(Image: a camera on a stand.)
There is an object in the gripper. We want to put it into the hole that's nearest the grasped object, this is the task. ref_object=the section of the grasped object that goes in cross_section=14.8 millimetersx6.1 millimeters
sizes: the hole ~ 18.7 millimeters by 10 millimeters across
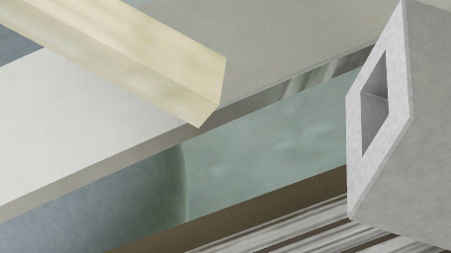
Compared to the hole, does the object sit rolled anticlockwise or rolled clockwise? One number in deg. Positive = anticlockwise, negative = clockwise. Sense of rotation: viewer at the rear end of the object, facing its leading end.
+2
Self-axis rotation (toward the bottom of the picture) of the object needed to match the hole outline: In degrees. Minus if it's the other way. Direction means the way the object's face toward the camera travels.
+2
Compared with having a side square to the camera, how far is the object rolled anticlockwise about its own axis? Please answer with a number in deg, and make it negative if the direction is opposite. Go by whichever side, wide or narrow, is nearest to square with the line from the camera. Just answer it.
-31
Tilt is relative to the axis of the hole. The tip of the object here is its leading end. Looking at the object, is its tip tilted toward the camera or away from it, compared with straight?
away
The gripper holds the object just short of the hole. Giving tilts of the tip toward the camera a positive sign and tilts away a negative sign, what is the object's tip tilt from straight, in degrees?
-5°
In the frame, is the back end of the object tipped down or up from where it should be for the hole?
up
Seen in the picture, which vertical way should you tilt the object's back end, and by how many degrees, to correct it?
Down, 11°
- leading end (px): x=214, y=93
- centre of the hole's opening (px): x=373, y=102
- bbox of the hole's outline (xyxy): [360, 47, 388, 158]
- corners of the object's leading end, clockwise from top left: x=226, y=57, x=220, y=105, x=200, y=130, x=207, y=81
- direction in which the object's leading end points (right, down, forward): [0.88, 0.44, 0.16]
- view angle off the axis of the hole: 74°
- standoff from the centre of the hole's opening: 26.7 mm
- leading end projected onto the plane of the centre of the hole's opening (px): x=362, y=139
